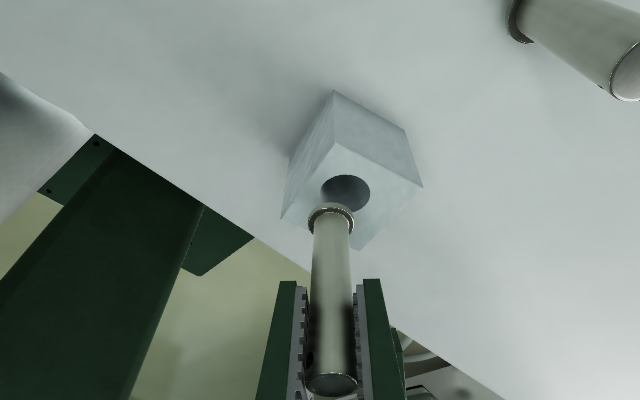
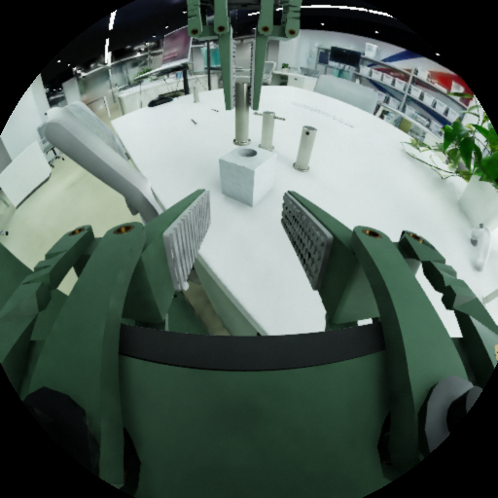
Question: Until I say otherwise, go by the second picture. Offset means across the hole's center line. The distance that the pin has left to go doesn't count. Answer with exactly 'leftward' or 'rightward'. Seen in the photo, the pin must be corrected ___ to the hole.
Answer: rightward
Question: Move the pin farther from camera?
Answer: Yes
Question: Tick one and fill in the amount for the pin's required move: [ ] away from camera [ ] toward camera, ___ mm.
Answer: Away from camera, 2 mm
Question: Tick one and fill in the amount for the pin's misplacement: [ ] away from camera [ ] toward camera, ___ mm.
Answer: Toward camera, 2 mm
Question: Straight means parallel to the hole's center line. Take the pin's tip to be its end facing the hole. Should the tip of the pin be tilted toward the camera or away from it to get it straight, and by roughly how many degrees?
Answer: Away from the camera, 3°
